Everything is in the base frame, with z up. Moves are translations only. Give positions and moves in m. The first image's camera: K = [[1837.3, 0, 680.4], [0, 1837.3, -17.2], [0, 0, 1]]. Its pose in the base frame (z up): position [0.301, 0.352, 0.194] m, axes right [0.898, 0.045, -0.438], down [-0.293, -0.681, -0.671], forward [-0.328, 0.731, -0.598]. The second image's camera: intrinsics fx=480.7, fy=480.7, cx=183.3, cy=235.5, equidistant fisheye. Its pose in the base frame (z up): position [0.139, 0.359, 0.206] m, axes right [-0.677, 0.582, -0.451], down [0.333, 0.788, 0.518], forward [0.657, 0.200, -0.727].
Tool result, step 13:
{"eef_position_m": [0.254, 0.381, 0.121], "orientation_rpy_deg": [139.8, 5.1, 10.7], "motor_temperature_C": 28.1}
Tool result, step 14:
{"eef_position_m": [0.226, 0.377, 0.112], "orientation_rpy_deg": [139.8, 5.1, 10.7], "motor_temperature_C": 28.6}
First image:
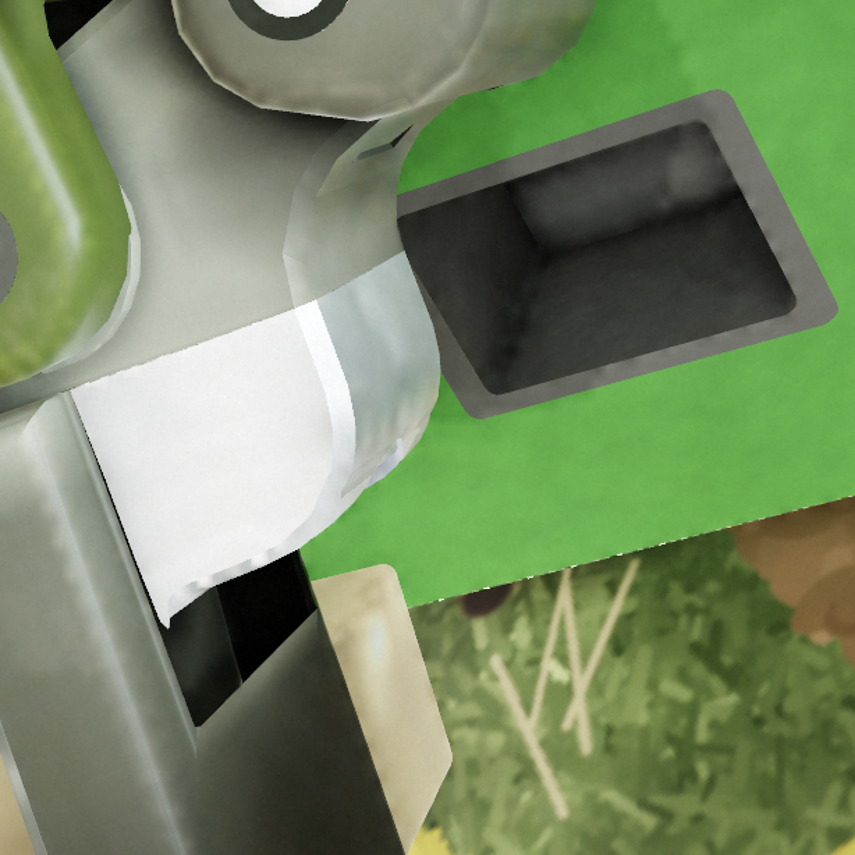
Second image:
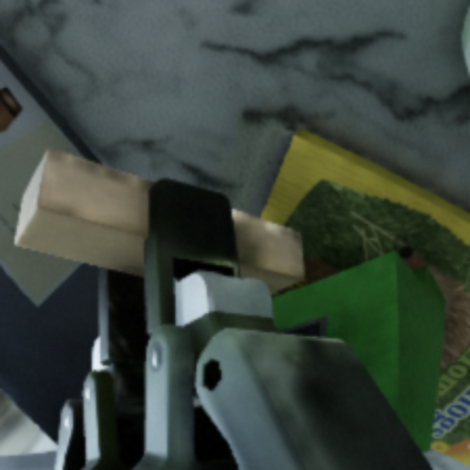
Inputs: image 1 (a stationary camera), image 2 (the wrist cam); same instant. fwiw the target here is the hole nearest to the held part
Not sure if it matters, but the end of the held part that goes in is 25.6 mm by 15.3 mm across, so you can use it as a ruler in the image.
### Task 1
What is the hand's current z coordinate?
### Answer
0.112
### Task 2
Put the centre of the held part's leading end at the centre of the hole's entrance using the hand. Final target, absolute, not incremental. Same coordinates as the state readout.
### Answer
[0.247, 0.413, 0.107]
